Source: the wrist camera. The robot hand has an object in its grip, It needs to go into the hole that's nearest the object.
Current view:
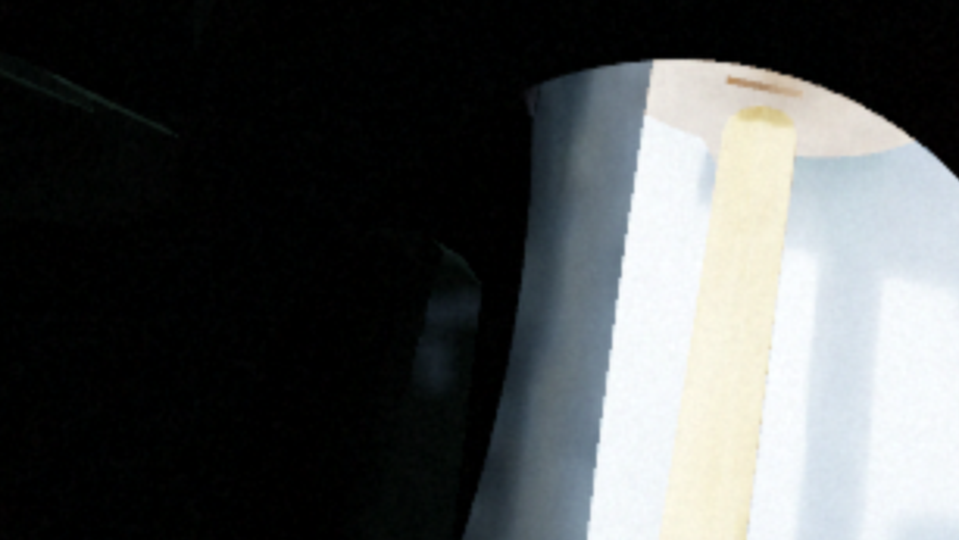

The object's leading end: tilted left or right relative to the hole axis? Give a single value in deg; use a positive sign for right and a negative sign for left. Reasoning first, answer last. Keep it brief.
Leading end at [764, 108]
50 mm back along its center line: [714, 461]
If it were straight, that would be at [705, 459]
The difference has a component of 8.6 px right
At about 7.75 px/mm, that's 8.6 / 7.75 = 1.1 mm
Its back end leans asin(1.1 / 50) = 1° that way, so its leading end points left
=> -1
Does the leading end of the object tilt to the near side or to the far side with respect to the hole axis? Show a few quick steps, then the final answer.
If it were straight, the object would be seen about 66° from end-on
It's seen about 64° from end-on
Its back end leans 66 - 64 = 2° to the near side, so its leading end points to the far side
=> Far side
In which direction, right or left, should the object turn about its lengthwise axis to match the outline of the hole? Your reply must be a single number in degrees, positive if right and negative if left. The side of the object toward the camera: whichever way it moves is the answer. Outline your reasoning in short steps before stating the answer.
Across its leading end, its midline runs from [738, 106] to [790, 110]
Matched to the hole, that would run from [738, 103] to [790, 113]
So it's rolled about 15° left
=> 15
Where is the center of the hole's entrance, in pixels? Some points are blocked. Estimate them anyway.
[765, 87]
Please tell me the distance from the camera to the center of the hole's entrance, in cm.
10.4 cm
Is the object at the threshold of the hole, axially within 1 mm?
No
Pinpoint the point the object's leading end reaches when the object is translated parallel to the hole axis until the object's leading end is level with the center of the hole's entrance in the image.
[767, 88]
